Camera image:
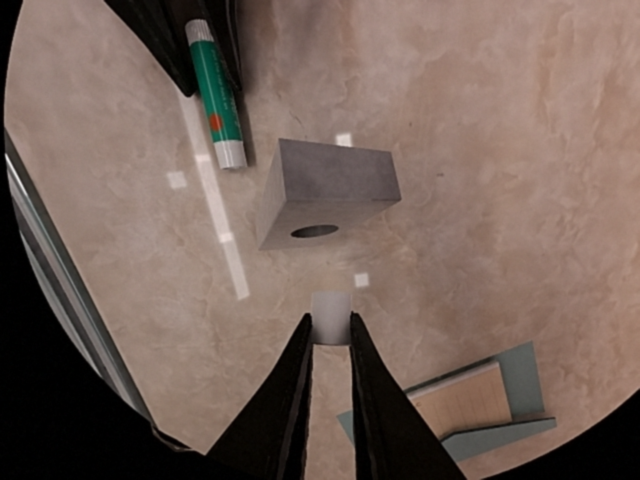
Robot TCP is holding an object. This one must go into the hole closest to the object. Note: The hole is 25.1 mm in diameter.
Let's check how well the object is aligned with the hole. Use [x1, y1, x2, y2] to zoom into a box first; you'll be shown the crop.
[200, 190, 400, 390]
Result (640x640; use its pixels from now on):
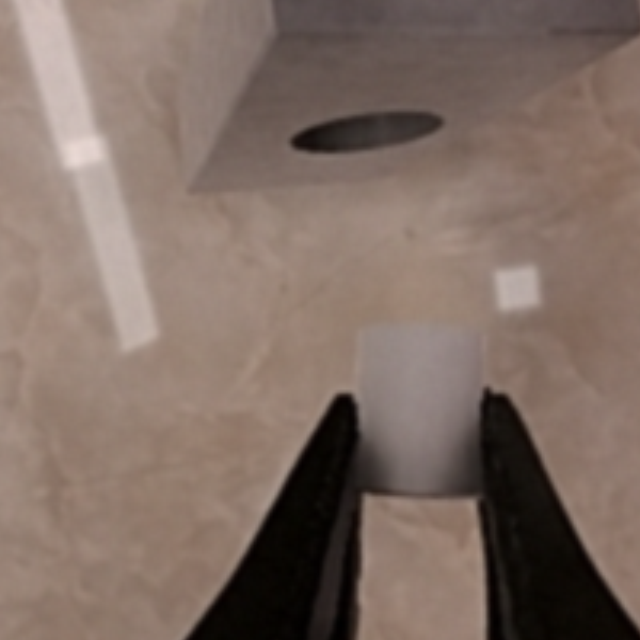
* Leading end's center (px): [421, 335]
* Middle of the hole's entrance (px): [367, 134]
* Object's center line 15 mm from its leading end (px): [418, 441]
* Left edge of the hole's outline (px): [290, 145]
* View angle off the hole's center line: 77°
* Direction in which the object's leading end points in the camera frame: [0.05, -0.91, 0.40]
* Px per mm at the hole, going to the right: 6.2
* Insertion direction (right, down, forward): [-0.14, -0.97, 0.19]
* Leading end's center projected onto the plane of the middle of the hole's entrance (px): [391, 130]
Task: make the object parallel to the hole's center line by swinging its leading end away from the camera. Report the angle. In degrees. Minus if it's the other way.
-13
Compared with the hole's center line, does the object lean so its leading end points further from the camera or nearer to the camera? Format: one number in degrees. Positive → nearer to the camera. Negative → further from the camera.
-13
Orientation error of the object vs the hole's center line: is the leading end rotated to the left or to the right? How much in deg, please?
11° right
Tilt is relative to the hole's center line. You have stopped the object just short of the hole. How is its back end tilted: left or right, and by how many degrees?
Left, 11°
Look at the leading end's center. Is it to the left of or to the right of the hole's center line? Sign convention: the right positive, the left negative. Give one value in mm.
3.9
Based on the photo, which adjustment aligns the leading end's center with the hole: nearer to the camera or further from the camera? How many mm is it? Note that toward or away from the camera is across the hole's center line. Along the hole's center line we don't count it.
Can't tell exactly from this view: somewhere between 8.0 mm nearer and 2.0 mm further. I'd look again from closer, or from another side.
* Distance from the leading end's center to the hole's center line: 3.9 mm
